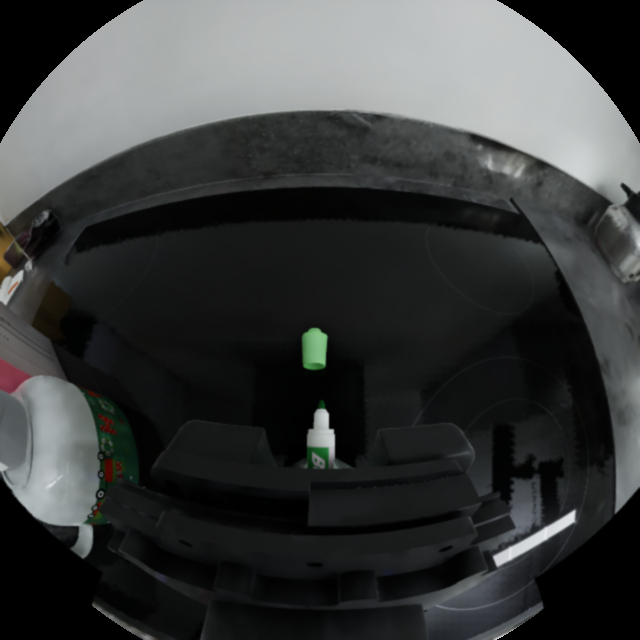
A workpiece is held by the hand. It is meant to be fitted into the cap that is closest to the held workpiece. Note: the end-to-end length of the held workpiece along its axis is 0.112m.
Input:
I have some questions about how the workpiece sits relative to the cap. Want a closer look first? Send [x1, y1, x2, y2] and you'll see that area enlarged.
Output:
[250, 340, 360, 450]
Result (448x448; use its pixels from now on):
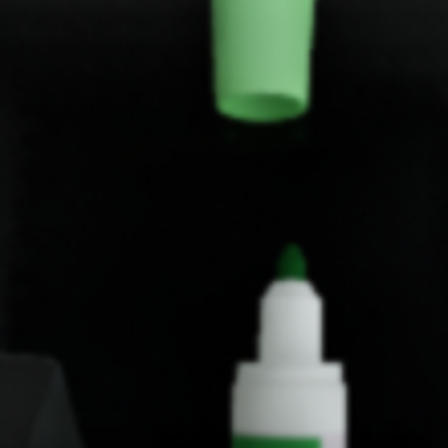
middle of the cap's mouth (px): (261, 106)
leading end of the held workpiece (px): (291, 244)
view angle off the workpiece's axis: 82 deg
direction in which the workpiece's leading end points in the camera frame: [0.01, -0.90, 0.44]
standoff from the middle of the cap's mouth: 25 mm
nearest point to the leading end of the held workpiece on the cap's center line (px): (258, 251)
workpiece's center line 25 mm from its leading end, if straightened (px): (291, 400)
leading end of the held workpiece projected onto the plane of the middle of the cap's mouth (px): (292, 94)
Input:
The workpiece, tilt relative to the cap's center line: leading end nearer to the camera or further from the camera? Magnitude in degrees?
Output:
nearer, 4 deg
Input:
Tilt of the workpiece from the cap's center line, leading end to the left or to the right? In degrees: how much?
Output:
0 deg
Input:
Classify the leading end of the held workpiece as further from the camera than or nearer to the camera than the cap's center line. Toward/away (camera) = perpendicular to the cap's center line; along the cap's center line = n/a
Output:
nearer
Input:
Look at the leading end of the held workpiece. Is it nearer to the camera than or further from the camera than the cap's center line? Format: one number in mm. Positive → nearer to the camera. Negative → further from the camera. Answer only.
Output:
6
